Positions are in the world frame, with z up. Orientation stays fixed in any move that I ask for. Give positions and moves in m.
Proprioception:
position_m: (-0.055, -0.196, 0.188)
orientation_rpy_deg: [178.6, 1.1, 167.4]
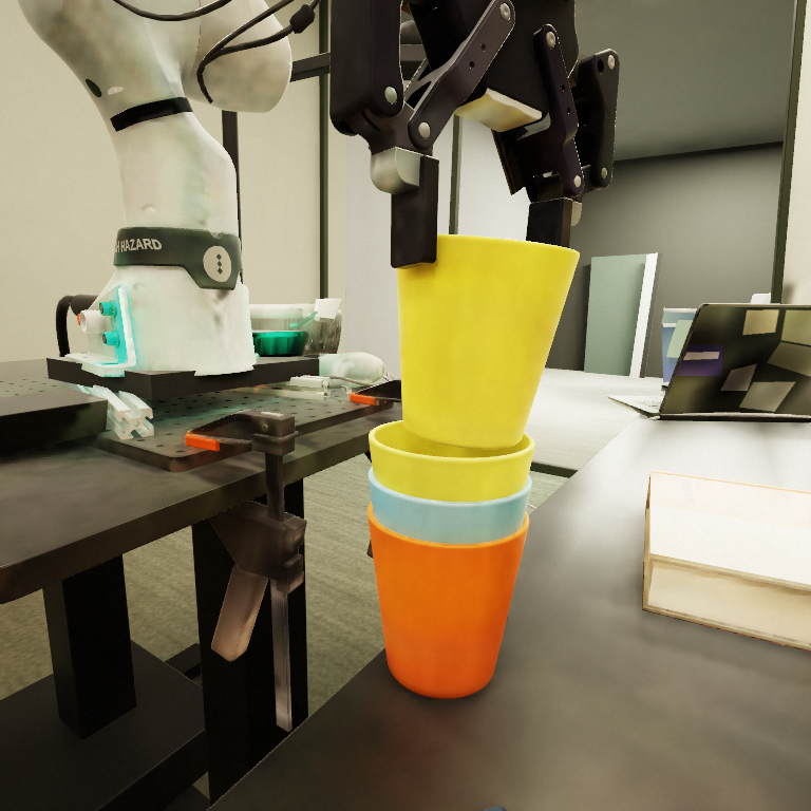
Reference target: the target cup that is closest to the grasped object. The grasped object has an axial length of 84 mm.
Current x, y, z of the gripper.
(-0.055, -0.196, 0.188)
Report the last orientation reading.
[178.6, 1.1, 167.4]
